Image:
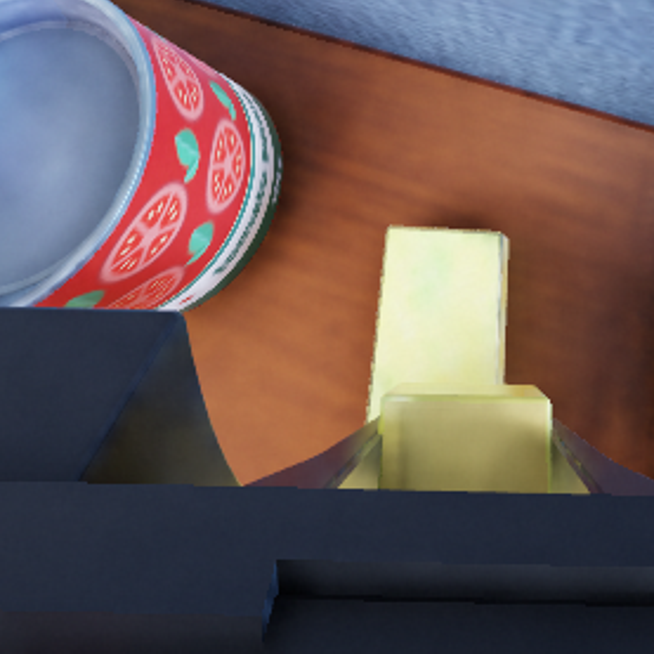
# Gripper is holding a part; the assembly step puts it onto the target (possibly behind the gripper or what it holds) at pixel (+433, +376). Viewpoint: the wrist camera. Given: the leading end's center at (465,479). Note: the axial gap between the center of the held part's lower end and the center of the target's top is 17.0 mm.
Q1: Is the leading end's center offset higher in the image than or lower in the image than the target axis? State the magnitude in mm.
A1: lower, 14.7 mm

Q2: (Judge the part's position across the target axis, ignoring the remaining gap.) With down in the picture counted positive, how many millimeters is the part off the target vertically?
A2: 14.7 mm

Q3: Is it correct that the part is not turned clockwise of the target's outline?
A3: Yes

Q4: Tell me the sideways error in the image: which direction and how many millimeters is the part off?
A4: Right, 9.3 mm

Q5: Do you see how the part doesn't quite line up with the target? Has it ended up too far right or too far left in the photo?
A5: It's ended up too far right.

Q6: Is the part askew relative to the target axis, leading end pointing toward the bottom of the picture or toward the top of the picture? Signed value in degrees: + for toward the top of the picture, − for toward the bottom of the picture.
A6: -2.9
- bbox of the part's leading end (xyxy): [384, 382, 542, 589]
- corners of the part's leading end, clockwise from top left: (396,382), (537,382), (542,588), (384,589)
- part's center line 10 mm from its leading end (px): (465,489)
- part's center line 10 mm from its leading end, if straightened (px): (459,493)
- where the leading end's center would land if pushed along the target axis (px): (473,459)
